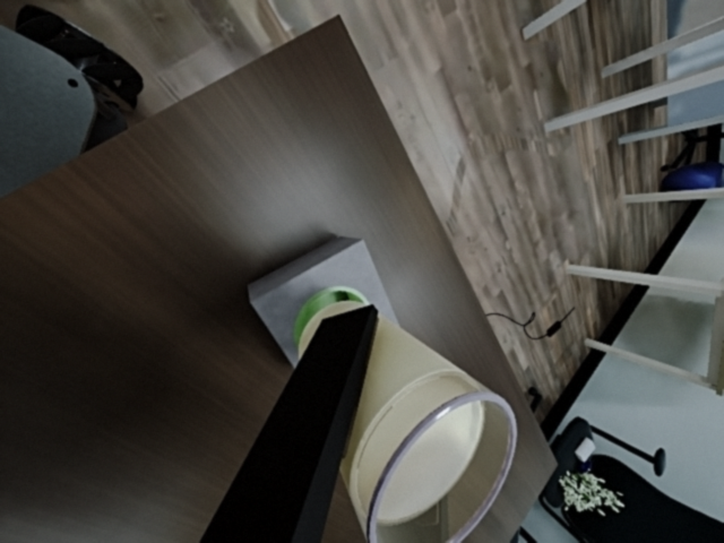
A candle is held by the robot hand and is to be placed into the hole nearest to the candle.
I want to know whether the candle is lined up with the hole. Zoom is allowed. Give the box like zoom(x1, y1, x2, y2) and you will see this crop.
zoom(210, 190, 540, 520)
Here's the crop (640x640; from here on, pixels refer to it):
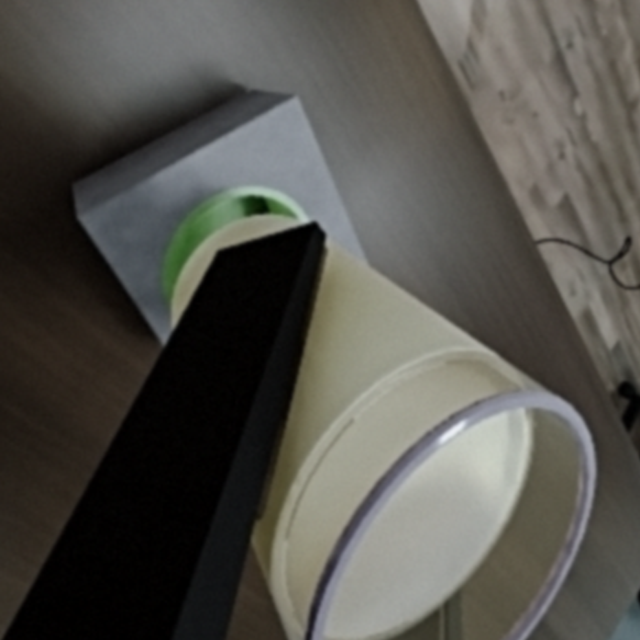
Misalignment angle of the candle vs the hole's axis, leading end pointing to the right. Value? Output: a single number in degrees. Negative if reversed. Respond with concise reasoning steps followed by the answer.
Leading end at [256, 293]
50 mm back along its center line: [345, 405]
If it were straight, that would be at [350, 400]
The difference has a component of 5.1 px to the left
At about 4.54 px/mm, that's 5.1 / 4.54 = 1.1 mm
Its back end leans asin(1.1 / 50) = 1° that way, so its leading end points to the right
So: 1
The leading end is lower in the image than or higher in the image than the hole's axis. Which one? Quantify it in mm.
higher, 4.4 mm
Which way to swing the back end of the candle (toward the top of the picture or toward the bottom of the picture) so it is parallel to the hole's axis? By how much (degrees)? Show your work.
Leading end at [256, 293]
50 mm back along its center line: [345, 405]
If it were straight, that would be at [350, 400]
The difference has a component of 3.0 px toward the bottom of the picture
At about 4.42 px/mm, that's 3.0 / 4.42 = 0.7 mm
Its back end leans asin(0.7 / 50) = 1° that way, so its leading end points toward the top of the picture
So: up, 1°
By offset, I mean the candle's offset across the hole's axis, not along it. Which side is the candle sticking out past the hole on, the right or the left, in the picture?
left
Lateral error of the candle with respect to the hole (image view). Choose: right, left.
Left
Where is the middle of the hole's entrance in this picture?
[245, 265]
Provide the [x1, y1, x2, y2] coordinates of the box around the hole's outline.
[172, 195, 308, 332]
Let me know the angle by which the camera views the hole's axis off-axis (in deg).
31°
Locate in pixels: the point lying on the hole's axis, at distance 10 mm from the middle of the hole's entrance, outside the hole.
[255, 276]
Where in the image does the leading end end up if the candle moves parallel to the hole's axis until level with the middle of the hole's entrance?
[224, 257]
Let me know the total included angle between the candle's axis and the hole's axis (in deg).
2°
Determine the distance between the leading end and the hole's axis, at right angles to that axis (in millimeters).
8.8 mm
